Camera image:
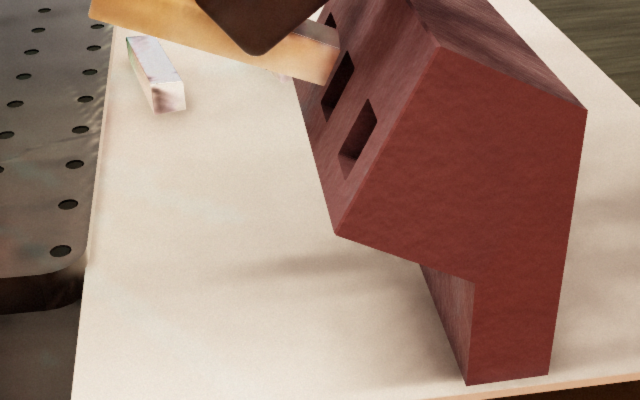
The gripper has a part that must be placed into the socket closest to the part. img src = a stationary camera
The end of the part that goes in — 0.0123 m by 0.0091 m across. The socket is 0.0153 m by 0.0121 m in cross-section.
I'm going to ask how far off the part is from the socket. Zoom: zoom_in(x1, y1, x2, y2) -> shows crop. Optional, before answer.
zoom_in(160, 0, 430, 270)
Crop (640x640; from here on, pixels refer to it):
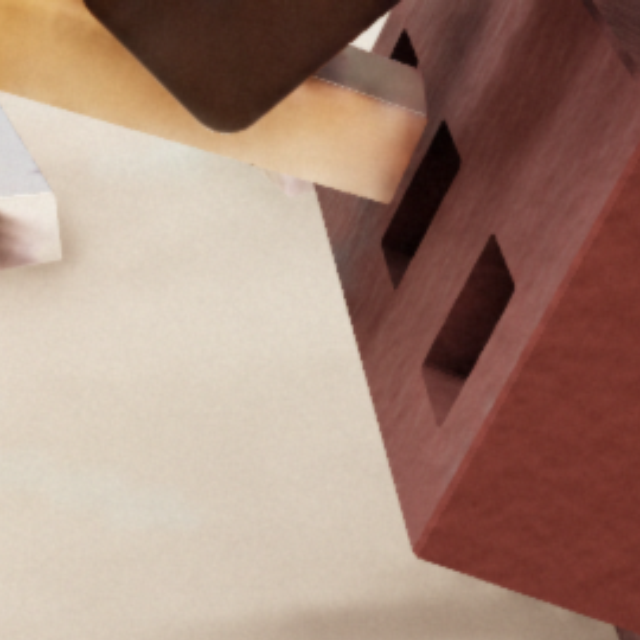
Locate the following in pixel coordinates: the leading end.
[408, 138]
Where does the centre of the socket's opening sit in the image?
[419, 204]
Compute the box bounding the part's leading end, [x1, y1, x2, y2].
[385, 69, 433, 207]
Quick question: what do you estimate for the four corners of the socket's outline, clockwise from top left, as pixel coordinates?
[443, 117], [463, 161], [395, 292], [379, 243]
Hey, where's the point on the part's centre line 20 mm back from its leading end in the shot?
[222, 79]
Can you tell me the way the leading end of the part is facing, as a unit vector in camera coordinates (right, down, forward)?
[0.93, 0.25, 0.28]
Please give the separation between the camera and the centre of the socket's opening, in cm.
22.2 cm
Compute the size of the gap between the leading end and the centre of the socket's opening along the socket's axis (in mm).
3 mm
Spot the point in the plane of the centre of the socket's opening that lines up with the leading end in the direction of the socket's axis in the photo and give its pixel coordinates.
[436, 150]
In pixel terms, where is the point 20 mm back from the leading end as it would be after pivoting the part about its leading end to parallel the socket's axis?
[228, 64]
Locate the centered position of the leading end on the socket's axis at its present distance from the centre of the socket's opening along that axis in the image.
[391, 192]
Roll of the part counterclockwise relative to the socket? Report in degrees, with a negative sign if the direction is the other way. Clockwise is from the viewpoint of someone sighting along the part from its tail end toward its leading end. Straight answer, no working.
-13
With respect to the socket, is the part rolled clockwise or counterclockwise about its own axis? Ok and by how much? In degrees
clockwise, 13°
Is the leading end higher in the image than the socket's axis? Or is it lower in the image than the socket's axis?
higher
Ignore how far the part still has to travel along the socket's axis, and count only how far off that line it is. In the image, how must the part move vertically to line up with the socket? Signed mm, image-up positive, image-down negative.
-6 mm
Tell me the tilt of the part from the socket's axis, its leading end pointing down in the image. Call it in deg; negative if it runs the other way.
-5
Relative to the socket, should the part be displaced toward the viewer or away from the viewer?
Toward the viewer
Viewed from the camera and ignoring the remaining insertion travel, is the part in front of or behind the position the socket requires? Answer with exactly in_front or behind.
behind
